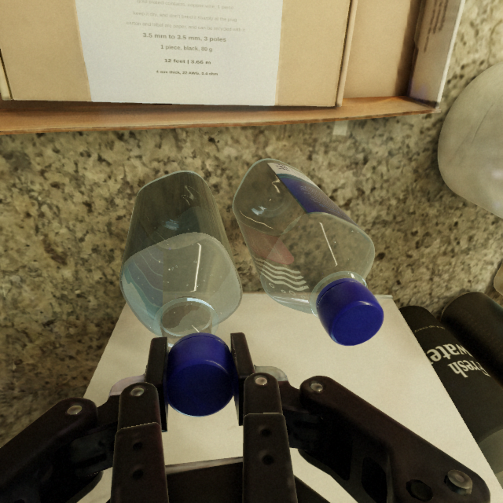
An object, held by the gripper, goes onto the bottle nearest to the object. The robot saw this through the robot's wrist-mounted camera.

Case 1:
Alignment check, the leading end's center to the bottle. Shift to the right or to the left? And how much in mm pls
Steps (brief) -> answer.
Leading end at [199, 358], bottle at [188, 350]
Gap along the axis ≈ 6.1 mm
Pushed straight on, it lands at [198, 349]
Its miss has a component of 10.7 px to the right
Scale that way ≈ 2.16 px/mm
Offset = 10.7 / 2.16 = 5.0 mm
So: Left, 5.0 mm

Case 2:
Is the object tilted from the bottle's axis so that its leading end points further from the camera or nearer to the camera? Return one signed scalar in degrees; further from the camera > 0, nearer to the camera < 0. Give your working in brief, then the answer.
Leading end at [199, 358]
20 mm back along its center line: [200, 387]
If it were straight, that would be at [203, 394]
The difference has a component of 5.9 px nearer to the camera
At about 1.68 px/mm, that's 5.9 / 1.68 = 3.5 mm
Its rear end leans asin(3.5 / 20) = 10° that way, so its leading end points further from the camera
So: 10
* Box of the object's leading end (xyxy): [167, 331, 230, 384]
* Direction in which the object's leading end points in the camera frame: [-0.14, -0.33, 0.93]
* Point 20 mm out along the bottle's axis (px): [190, 383]
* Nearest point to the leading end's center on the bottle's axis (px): [188, 359]
